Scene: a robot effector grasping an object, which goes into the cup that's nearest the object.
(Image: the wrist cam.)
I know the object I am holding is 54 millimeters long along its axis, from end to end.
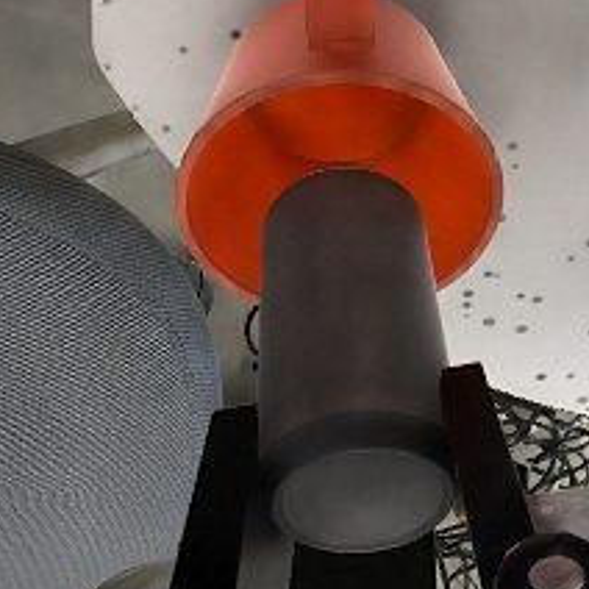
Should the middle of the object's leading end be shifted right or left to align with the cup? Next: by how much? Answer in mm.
left, 0.3 mm
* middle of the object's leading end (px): (342,216)
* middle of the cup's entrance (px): (340,209)
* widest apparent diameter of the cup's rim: 305 px
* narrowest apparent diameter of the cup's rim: 227 px
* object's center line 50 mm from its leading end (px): (361,475)
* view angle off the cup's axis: 42°
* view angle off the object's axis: 42°
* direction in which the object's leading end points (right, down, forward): [-0.07, -0.56, 0.83]
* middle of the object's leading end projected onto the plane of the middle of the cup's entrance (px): (342,210)
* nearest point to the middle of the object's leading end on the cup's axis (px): (341,216)
